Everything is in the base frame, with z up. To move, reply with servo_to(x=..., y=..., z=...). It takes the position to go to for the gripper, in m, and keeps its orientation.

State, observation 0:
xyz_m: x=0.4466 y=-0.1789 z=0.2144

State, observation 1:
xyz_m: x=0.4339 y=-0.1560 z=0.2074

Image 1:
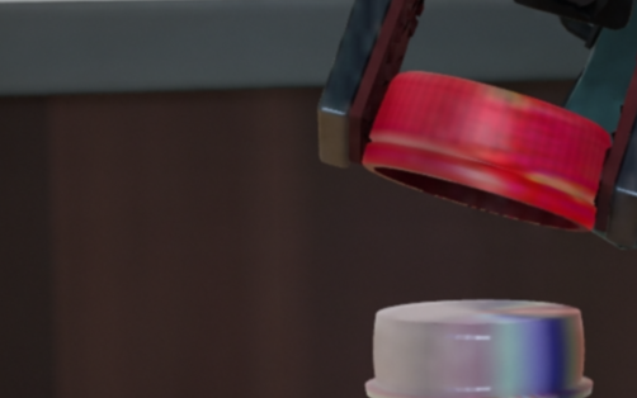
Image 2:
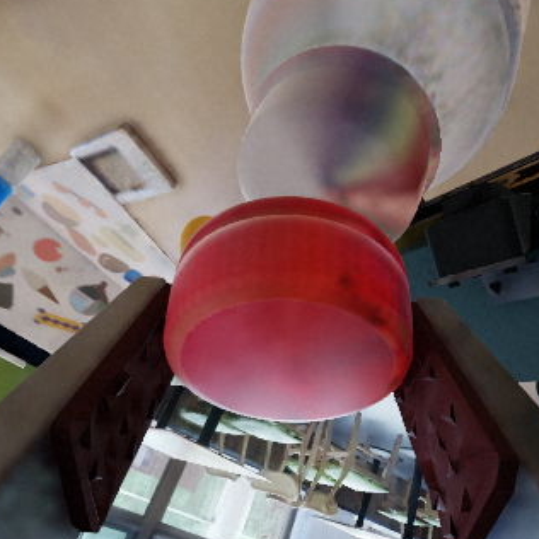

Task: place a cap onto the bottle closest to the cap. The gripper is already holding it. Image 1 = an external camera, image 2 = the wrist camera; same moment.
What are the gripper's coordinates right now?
x=0.4339 y=-0.1560 z=0.2074

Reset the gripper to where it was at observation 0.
servo_to(x=0.4466, y=-0.1789, z=0.2144)
